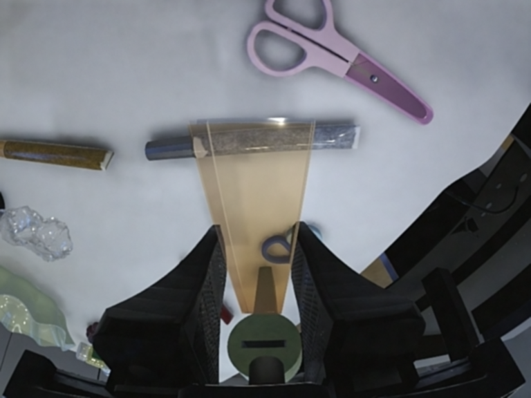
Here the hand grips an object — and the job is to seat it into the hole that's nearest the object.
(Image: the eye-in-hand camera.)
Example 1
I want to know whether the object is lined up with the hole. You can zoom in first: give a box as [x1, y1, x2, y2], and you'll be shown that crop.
[180, 208, 370, 398]
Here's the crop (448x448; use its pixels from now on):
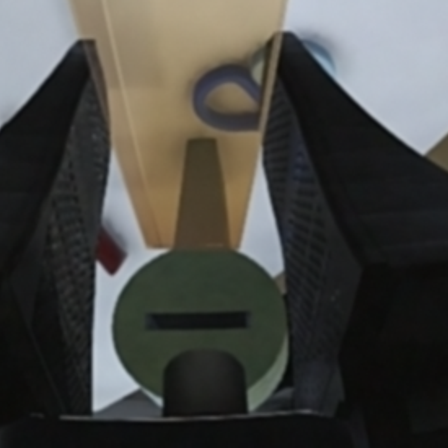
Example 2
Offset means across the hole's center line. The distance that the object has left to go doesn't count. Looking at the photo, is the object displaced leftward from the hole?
No
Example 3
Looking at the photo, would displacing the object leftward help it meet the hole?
Yes
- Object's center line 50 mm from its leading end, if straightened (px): (165,163)
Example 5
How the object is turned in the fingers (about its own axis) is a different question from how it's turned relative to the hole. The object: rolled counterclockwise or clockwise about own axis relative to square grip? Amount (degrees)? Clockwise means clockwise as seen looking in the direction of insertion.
Clockwise, 2 degrees
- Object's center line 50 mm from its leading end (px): (189,196)
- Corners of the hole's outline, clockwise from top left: (150,313), (246,311), (246,327), (149,329)
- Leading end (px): (193,247)
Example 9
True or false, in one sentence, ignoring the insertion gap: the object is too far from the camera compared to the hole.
True, it is too far from the camera.
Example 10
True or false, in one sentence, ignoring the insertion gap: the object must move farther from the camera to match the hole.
False, it must not move farther from the camera.
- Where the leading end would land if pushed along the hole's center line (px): (204,283)
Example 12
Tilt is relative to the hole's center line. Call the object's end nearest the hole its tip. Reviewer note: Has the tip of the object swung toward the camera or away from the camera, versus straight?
The tip has swung 12° away from the camera.
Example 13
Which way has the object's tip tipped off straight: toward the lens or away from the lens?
Away from the lens, by 12°.
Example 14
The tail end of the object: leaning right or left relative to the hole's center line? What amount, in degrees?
Right, 3 degrees
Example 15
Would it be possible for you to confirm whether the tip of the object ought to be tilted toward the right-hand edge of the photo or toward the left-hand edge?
It ought to be tilted toward the right-hand edge.
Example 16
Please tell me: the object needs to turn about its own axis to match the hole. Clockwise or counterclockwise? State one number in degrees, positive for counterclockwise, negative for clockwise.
0
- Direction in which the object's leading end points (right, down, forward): [0.00, 0.62, 0.79]
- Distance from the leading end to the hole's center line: 14.5 mm
